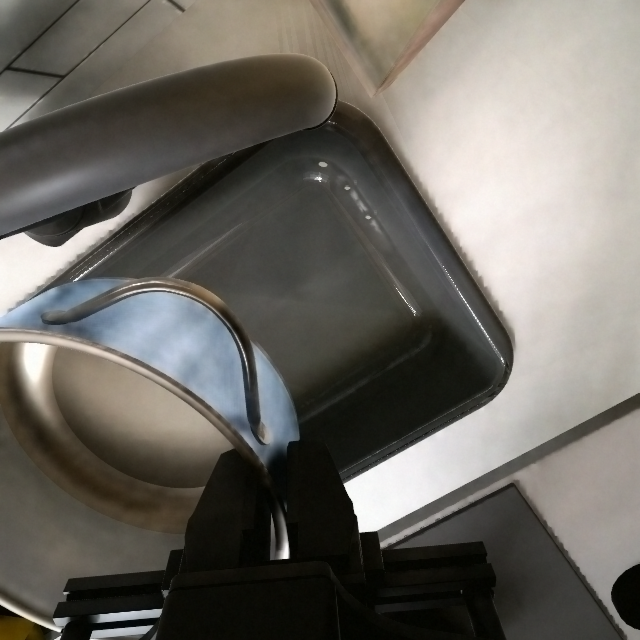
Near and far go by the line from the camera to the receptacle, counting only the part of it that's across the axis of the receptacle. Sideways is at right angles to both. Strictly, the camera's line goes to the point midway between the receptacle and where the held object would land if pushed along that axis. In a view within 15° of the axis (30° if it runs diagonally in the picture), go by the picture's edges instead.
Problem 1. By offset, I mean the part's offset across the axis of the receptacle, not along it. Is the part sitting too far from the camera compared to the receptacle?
No
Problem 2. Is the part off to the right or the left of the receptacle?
It's off to the left.
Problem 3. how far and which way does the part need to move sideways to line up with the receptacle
24 mm right
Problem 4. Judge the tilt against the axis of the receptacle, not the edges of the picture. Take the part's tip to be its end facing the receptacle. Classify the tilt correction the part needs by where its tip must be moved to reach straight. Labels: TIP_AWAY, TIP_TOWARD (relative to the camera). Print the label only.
TIP_AWAY
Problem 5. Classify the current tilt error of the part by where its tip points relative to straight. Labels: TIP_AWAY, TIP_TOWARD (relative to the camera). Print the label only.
TIP_TOWARD
